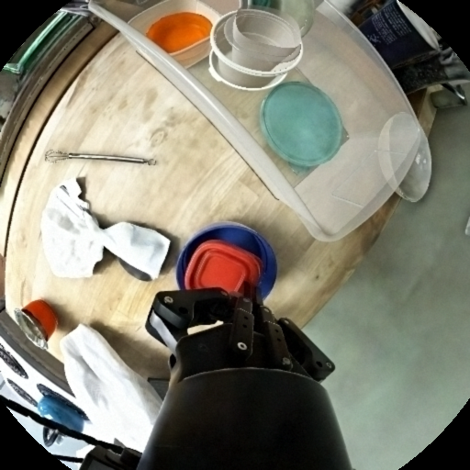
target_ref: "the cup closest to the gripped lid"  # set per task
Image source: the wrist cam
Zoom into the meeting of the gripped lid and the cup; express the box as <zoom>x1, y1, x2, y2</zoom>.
<zoom>130, 150, 350, 370</zoom>
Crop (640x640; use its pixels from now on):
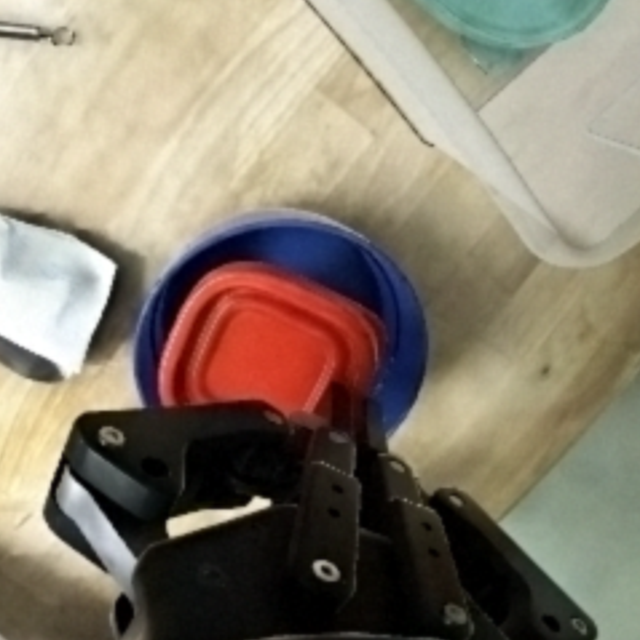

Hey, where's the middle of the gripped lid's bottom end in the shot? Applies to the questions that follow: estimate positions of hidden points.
(272, 364)

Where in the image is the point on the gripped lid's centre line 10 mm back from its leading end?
(268, 376)

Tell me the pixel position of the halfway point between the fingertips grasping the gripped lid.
(341, 415)

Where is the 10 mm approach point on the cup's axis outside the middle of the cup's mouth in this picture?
(287, 380)

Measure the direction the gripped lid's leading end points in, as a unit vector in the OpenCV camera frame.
[0.06, -0.18, 0.98]

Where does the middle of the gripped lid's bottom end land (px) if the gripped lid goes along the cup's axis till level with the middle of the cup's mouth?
(270, 355)

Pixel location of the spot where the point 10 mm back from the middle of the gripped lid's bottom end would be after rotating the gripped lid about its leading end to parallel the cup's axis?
(275, 378)

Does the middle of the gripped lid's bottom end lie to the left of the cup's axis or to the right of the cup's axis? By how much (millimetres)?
4 mm left

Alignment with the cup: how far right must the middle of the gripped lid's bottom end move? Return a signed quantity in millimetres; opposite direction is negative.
4

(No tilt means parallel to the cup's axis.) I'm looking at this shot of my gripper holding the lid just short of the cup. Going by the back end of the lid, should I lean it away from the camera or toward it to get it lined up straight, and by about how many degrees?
Away from the camera, 6°

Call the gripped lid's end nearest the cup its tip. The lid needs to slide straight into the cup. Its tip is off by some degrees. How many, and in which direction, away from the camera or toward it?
6 degrees, away from the camera.

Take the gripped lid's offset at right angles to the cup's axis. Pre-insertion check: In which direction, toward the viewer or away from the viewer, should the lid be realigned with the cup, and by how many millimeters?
Away from the viewer, 6 mm

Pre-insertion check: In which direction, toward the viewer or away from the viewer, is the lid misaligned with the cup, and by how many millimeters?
Toward the viewer, 6 mm

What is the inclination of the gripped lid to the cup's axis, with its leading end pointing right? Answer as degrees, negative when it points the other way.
10

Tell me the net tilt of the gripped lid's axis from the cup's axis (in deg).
12
